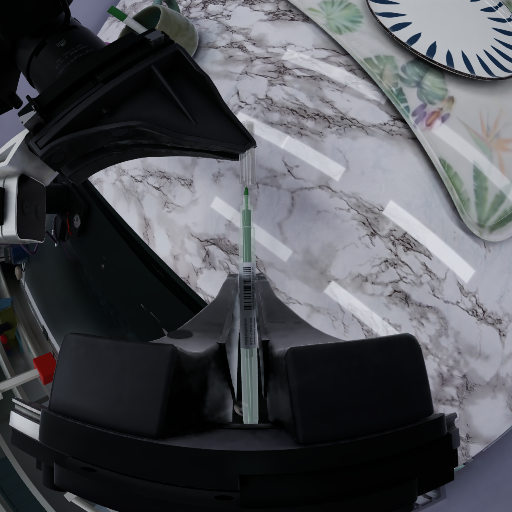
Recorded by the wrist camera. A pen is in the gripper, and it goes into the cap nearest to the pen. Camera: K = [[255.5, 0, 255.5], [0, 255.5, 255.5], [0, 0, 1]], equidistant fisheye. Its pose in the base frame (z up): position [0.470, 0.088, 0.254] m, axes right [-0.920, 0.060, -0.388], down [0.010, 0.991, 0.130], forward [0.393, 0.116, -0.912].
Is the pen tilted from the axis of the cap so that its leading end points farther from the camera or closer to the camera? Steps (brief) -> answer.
If it were straight, the pen would be seen about 75° from end-on
It's seen about 67° from end-on
Its tail end leans 75 - 67 = 8° closer to the camera, so its leading end points farther from the camera
Answer: farther
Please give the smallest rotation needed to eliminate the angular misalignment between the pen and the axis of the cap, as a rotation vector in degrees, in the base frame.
[-8, 0, -4]
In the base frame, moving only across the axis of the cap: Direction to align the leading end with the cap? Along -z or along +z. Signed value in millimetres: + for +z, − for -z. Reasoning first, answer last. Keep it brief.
Move right ≈ 0.7 mm, along [-0.91, 0.05, -0.42]
Move farther from the camera ≈ -8.0 mm, along [0.42, 0.10, -0.90]
z: 0.7 × -0.42 + -8.0 × -0.9 = 6.9 mm
Answer: 6.9
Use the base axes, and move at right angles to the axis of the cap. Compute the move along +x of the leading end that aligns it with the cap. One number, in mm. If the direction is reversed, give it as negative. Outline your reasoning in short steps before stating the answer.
Move right ≈ 0.7 mm, along [-0.91, 0.05, -0.42]
Move farther from the camera ≈ -8.0 mm, along [0.42, 0.10, -0.90]
x: 0.7 × -0.91 + -8.0 × 0.42 = -4.0 mm
Answer: -4.0
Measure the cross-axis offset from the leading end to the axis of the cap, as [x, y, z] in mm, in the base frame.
[-4.0, -0.8, 6.9]
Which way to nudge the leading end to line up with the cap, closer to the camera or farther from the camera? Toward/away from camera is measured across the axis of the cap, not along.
closer
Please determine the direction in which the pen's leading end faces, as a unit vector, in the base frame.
[0.06, -0.97, -0.25]
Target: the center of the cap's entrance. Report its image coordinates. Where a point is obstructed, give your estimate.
(247, 182)
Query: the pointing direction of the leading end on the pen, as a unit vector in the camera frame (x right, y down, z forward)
[-0.02, -0.99, 0.14]
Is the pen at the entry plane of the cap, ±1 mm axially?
yes
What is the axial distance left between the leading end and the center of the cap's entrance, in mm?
0.2
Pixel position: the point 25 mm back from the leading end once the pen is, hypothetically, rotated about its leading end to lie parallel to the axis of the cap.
(246, 225)
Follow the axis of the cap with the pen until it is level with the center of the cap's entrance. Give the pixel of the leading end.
(246, 186)
